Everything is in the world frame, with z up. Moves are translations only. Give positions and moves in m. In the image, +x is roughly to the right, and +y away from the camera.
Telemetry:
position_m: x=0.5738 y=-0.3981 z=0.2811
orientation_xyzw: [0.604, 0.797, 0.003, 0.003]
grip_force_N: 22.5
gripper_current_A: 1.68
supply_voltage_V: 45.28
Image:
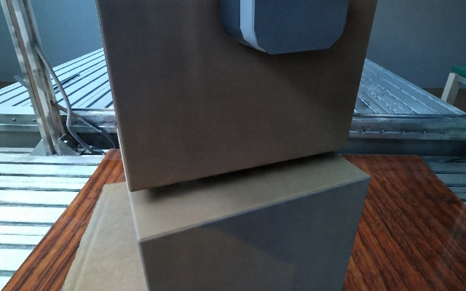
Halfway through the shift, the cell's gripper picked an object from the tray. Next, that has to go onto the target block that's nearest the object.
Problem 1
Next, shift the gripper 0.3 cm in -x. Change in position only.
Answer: x=-0.0030 y=0.0000 z=0.0000

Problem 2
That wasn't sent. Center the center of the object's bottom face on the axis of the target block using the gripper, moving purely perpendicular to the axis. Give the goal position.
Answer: x=0.5764 y=-0.4088 z=0.2811
